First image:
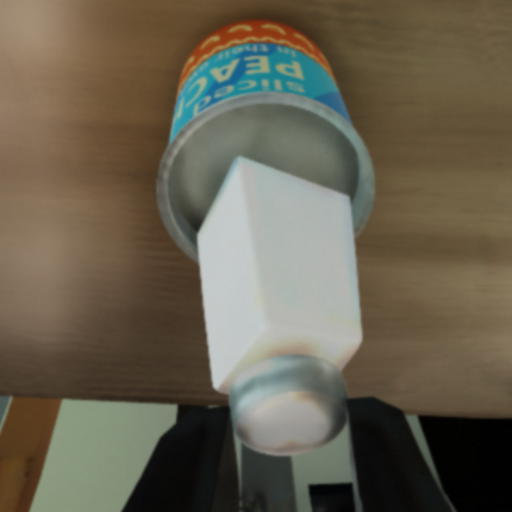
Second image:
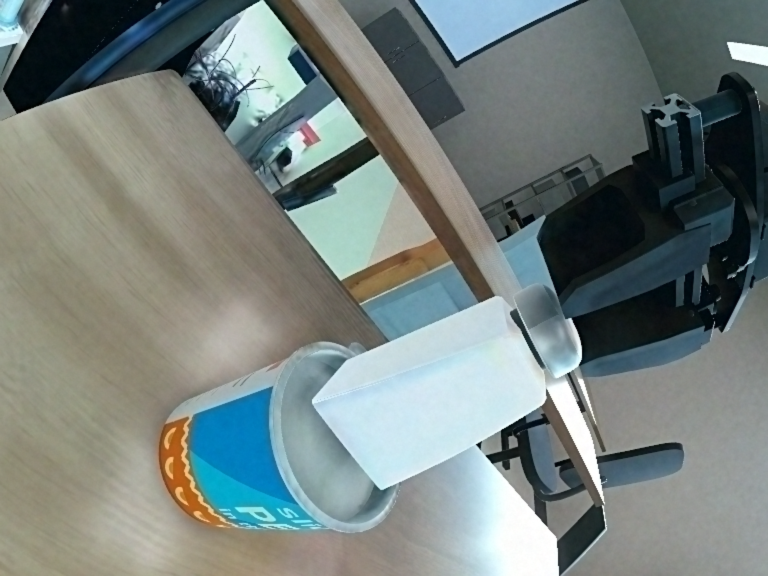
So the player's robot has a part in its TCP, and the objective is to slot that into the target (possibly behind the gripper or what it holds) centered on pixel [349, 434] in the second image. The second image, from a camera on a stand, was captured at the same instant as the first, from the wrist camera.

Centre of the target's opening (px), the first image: (268, 196)
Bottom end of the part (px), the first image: (271, 215)
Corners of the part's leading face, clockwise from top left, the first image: (237, 153), (350, 195), (300, 268), (192, 235)
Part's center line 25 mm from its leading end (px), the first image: (277, 273)
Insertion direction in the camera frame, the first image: [-0.11, -0.53, 0.84]
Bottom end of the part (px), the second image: (361, 420)
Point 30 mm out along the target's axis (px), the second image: (426, 413)
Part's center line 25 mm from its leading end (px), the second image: (424, 392)
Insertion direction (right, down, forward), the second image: [-0.81, 0.39, 0.43]
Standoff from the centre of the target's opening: 5.3 mm
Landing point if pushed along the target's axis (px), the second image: (349, 424)
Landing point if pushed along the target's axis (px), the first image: (270, 206)
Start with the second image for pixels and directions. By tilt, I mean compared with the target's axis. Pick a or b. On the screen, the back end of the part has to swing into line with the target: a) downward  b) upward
a
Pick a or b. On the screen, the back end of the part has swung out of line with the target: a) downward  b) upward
b
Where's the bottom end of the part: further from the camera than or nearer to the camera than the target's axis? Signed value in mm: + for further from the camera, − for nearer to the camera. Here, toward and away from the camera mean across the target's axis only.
+1.6
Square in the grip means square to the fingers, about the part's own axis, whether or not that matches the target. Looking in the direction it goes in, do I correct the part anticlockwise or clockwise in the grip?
anticlockwise
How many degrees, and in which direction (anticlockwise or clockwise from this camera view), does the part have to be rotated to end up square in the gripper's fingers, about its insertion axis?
33°, anticlockwise
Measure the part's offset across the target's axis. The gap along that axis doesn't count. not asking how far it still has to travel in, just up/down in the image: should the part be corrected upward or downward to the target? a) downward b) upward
a
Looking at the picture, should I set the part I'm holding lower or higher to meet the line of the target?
lower
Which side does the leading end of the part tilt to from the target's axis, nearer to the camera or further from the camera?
Nearer
